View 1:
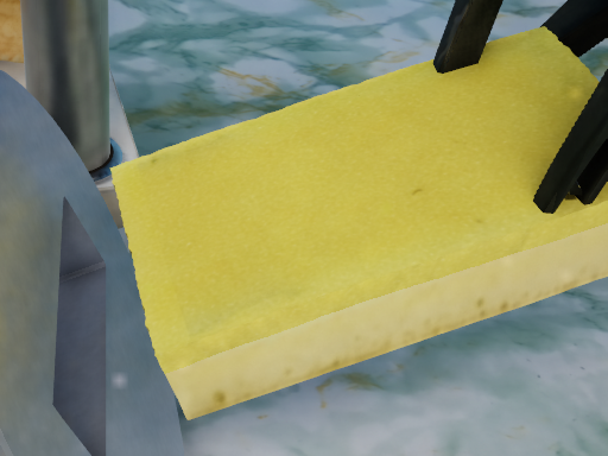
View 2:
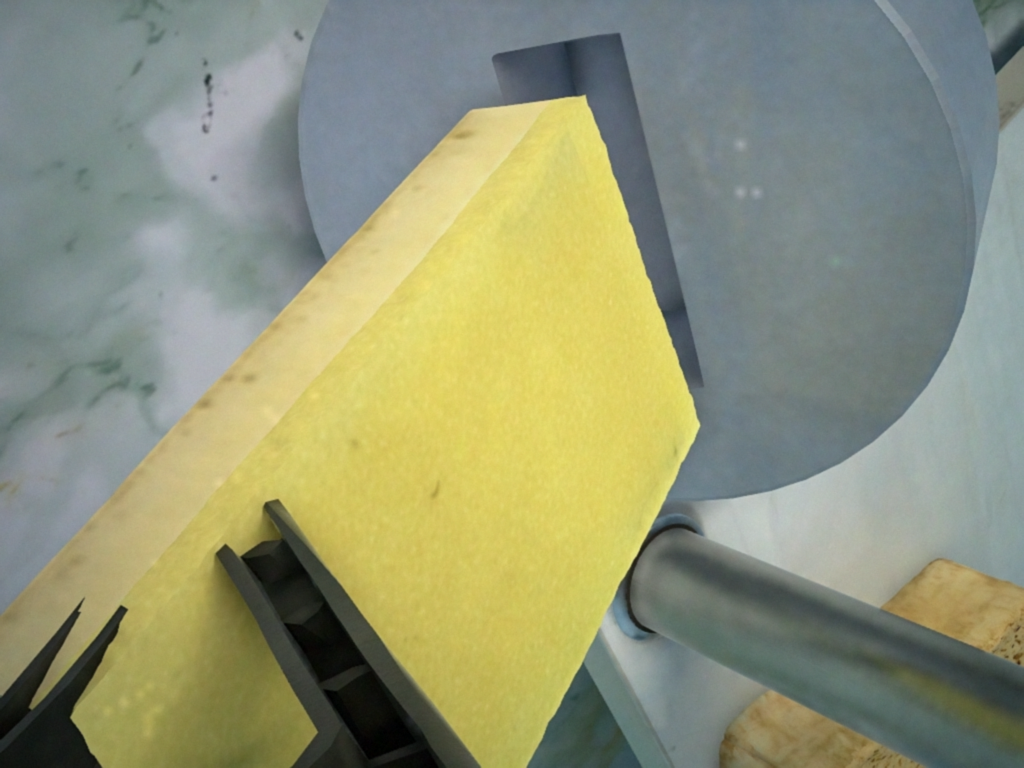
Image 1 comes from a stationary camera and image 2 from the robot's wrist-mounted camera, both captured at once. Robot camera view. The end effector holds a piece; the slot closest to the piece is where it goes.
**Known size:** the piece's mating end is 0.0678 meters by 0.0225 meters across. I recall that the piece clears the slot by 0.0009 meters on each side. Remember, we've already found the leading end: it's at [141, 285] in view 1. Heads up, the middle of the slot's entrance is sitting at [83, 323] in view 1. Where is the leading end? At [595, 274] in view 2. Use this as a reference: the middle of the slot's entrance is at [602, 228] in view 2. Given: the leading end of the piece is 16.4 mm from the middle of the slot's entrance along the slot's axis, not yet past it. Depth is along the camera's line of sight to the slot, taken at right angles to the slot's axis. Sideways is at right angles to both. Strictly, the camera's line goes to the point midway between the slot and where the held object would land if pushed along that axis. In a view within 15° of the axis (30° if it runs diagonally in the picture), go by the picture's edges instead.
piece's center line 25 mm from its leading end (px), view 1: [247, 249]
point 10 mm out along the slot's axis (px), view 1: [123, 309]
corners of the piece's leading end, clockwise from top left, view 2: [472, 103], [589, 92], [702, 425], [598, 417]
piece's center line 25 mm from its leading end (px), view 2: [528, 370]
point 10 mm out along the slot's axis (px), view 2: [583, 255]
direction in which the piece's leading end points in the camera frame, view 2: [0.45, -0.65, 0.60]
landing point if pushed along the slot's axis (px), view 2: [626, 229]
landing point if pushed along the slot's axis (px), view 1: [74, 309]
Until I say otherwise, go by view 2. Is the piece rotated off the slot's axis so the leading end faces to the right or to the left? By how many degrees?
0°
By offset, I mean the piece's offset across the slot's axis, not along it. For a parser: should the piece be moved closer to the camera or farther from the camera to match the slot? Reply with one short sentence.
It should be moved farther from the camera.
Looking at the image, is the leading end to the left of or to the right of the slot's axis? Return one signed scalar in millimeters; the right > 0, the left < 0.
3
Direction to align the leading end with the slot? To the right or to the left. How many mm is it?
3 mm left
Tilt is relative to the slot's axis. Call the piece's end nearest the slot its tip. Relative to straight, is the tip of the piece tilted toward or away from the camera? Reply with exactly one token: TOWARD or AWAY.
TOWARD
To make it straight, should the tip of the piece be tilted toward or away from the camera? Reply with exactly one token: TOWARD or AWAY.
AWAY
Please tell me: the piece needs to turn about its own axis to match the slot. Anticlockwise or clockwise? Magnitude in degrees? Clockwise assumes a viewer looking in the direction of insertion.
1° clockwise
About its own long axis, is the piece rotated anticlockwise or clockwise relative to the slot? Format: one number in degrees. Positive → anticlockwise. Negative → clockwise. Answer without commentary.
1
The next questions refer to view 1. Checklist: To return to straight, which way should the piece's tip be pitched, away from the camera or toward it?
The tip should be pitched 10° away from the camera.
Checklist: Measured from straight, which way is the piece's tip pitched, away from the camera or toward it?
The tip is pitched 10° toward the camera.
